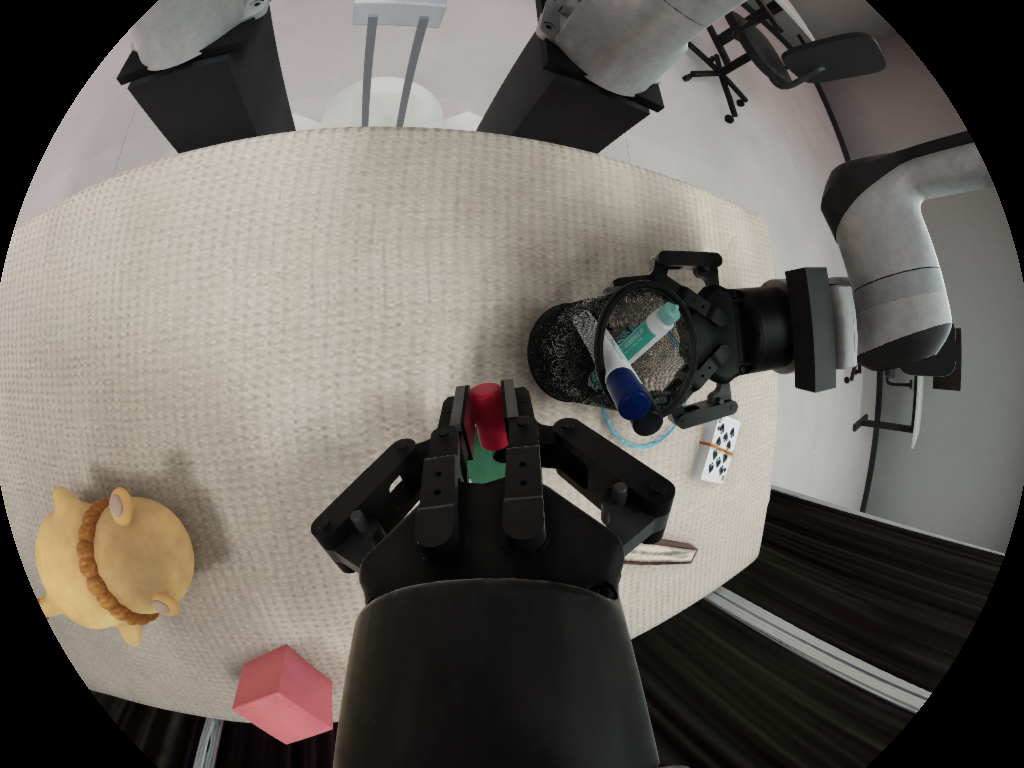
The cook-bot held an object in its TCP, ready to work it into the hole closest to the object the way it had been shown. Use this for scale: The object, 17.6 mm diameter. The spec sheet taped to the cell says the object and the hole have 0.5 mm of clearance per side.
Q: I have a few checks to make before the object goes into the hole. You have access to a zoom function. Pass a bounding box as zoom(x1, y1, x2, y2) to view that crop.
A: zoom(440, 370, 570, 500)
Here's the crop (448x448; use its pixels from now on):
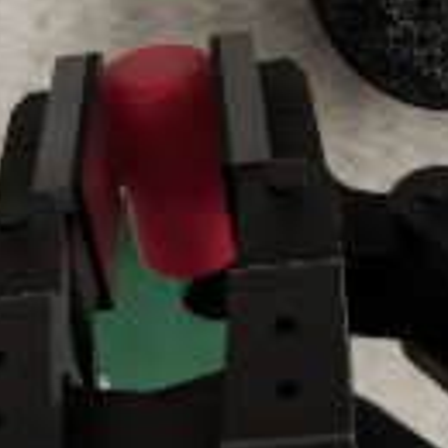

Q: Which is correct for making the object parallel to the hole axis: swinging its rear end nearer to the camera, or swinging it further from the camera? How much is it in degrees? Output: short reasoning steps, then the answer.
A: Leading end at (192, 251)
30 mm back along its center line: (160, 91)
If it were straight, that would be at (171, 179)
The difference has a component of 104.2 px further from the camera
At about 6.05 px/mm, that's 104.2 / 6.05 = 17.2 mm
Its rear end leans asin(17.2 / 30) = 35° that way, so its leading end points nearer to the camera
=> nearer, 35°

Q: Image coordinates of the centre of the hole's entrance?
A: (222, 270)

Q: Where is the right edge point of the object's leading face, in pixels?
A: (244, 239)

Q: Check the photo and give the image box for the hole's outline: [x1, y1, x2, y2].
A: [169, 221, 275, 321]

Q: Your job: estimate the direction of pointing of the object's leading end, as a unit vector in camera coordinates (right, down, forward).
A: [0.14, 0.89, 0.43]

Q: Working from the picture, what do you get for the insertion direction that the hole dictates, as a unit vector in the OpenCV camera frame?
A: [0.06, 0.49, 0.87]

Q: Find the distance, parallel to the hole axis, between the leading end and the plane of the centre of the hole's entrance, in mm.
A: 13.4 mm

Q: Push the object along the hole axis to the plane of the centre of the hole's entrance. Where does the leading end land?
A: (200, 277)
